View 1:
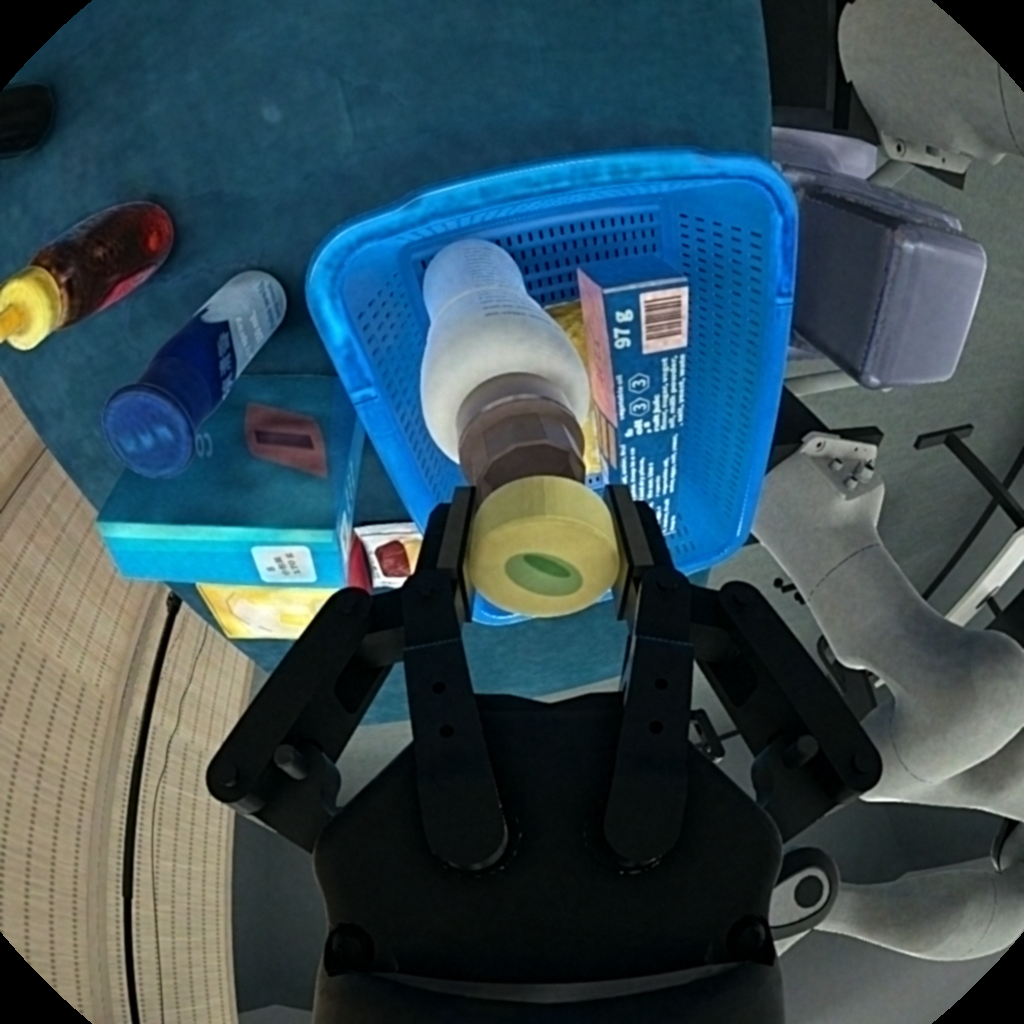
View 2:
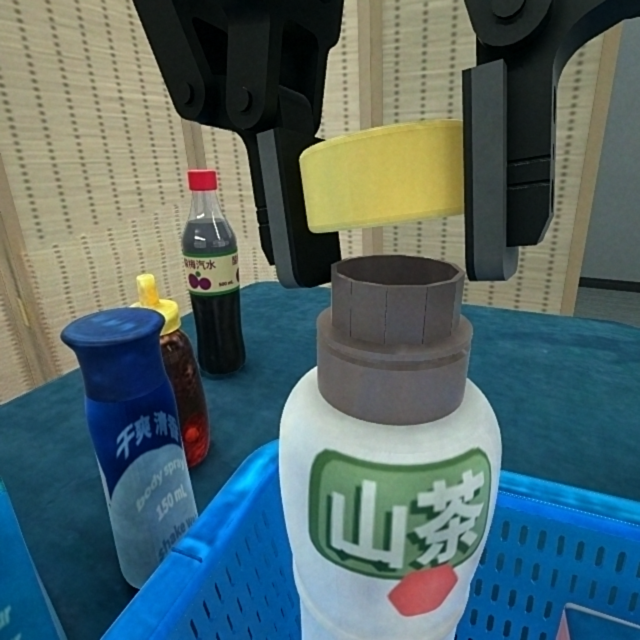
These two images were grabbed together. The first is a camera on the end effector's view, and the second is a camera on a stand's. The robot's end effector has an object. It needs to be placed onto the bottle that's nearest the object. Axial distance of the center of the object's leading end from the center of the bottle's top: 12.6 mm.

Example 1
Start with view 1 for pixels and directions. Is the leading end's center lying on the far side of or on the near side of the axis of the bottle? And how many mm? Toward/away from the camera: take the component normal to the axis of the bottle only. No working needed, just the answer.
5.7 mm to the far side

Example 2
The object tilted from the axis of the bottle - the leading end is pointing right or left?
Right

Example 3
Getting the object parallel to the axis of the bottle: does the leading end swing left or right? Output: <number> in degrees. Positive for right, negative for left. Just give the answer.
-9

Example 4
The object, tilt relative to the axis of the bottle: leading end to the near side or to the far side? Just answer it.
Far side

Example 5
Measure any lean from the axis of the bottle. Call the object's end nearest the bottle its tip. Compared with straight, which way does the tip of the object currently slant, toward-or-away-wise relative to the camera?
Away from the camera
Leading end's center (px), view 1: (542, 528)
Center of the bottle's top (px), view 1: (532, 485)
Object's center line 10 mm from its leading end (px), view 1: (543, 553)
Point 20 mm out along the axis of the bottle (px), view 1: (546, 534)
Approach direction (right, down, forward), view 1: [-0.16, -0.70, 0.70]
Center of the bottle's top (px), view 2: (395, 268)
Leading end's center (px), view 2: (392, 222)
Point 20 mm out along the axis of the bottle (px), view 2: (400, 187)
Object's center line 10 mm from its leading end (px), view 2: (388, 178)
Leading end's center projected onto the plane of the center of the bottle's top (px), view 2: (390, 273)
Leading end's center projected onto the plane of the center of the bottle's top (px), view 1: (534, 499)

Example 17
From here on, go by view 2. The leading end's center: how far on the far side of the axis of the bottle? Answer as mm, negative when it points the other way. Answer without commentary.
-5.6
